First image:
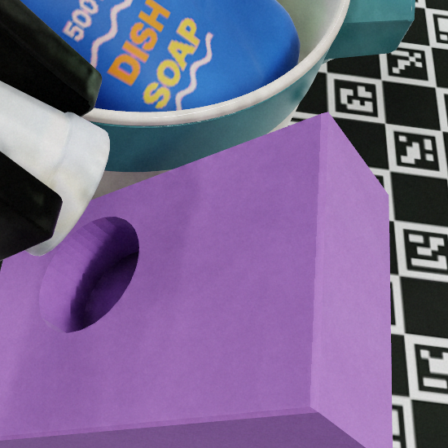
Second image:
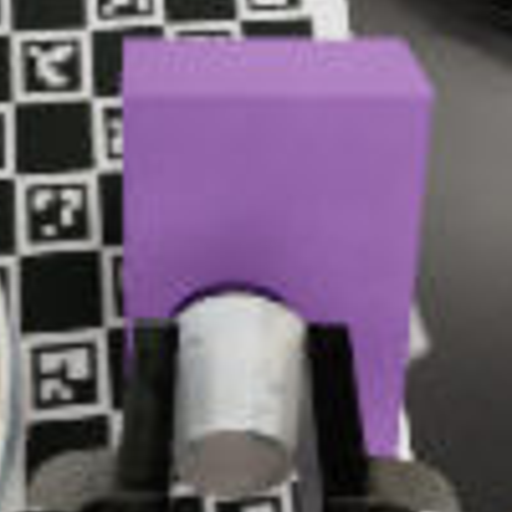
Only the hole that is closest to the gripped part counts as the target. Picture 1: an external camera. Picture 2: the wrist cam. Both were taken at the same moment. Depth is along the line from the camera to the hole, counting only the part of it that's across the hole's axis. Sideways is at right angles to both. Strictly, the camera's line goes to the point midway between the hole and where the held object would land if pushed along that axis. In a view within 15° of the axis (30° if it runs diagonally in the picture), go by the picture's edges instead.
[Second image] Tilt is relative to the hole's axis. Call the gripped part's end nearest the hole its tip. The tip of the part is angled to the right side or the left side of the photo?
It is angled to the right side.
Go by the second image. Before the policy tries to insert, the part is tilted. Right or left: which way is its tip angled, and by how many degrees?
Right, 6 degrees
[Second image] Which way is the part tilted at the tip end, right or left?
Right
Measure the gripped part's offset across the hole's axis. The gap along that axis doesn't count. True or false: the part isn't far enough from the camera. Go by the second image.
True
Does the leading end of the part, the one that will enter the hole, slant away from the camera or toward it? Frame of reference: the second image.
toward
